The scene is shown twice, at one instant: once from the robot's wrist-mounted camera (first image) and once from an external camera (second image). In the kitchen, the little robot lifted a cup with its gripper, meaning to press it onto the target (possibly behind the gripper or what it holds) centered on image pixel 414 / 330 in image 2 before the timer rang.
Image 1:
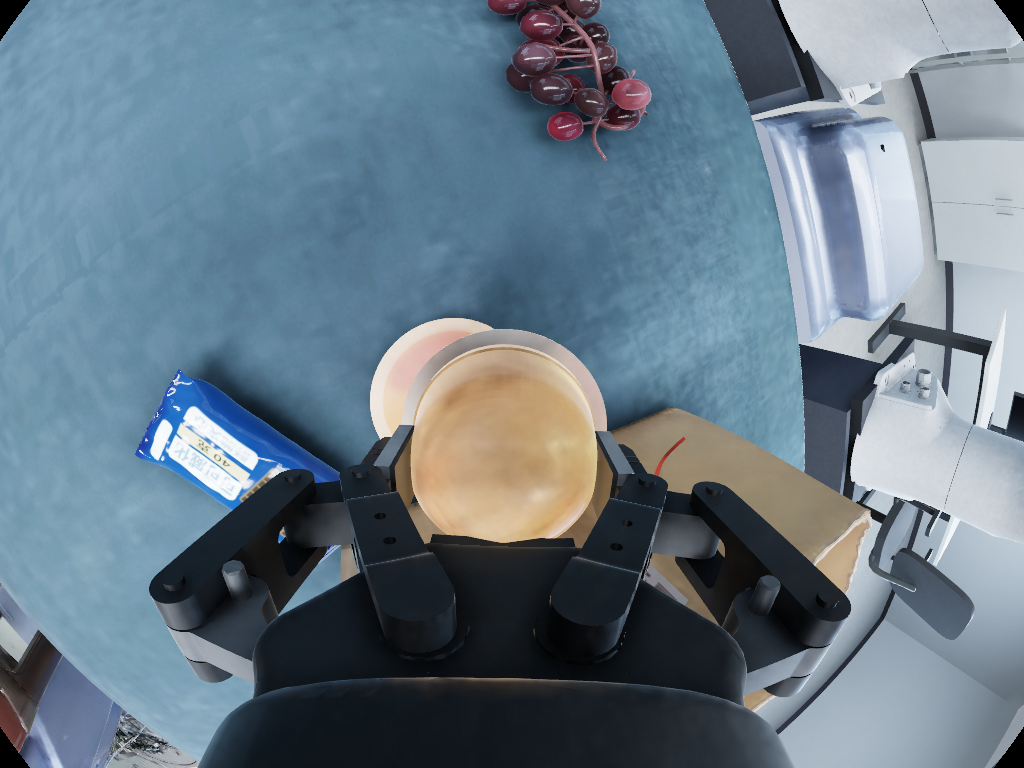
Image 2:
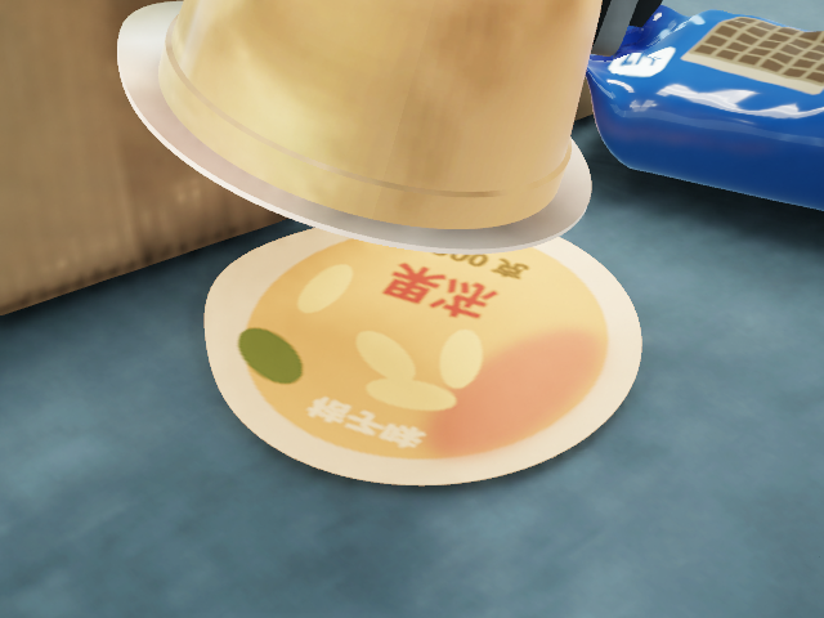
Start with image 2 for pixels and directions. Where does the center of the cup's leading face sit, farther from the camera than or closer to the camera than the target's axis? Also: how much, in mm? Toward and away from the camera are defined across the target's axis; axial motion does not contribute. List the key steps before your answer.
Image 2: leading end at [350, 114], target at [414, 330]
Image 1: leading end at [508, 436], target at [456, 403]
Let g be the gap along the axis, d the offset away from image 2's camera, and s the offset to the right in image 2
s ≈ -10.5 mm
In image 2 it looks 39.8 mm out along the axis: 0.77 g + 0.63 d + 0.01 s = 39.8
In image 1 it looks 8.8 mm across the axis (right is positive): -0.75 d - 0.66 s = 8.8
Solving: g = 53.9 mm, d = -2.5 mm
Final answer: 2.5 mm closer
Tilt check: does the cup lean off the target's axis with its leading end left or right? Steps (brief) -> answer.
Leading end at [350, 114]
20 mm back along its center line: [379, 15]
If it were straight, that would be at [344, 16]
The difference has a component of 35.2 px right
At about 5.69 px/mm, that's 35.2 / 5.69 = 6.2 mm
Its back end leans asin(6.2 / 20) = 18° that way, so its leading end points left
Final answer: left
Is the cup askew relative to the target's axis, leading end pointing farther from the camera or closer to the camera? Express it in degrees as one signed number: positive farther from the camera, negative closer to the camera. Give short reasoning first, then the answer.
If it were straight, the cup would be seen about 58° from end-on
It's seen about 65° from end-on
Its back end leans 65 - 58 = 7° farther from the camera, so its leading end points closer to the camera
Final answer: -7
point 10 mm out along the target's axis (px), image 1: [460, 408]
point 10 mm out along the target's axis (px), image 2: [412, 291]
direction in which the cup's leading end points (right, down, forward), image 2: [-0.28, 0.81, 0.51]
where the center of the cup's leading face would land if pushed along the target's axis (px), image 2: [363, 340]
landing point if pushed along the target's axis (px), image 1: [476, 401]
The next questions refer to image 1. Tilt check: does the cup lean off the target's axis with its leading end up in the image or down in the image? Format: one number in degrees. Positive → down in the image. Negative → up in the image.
-1
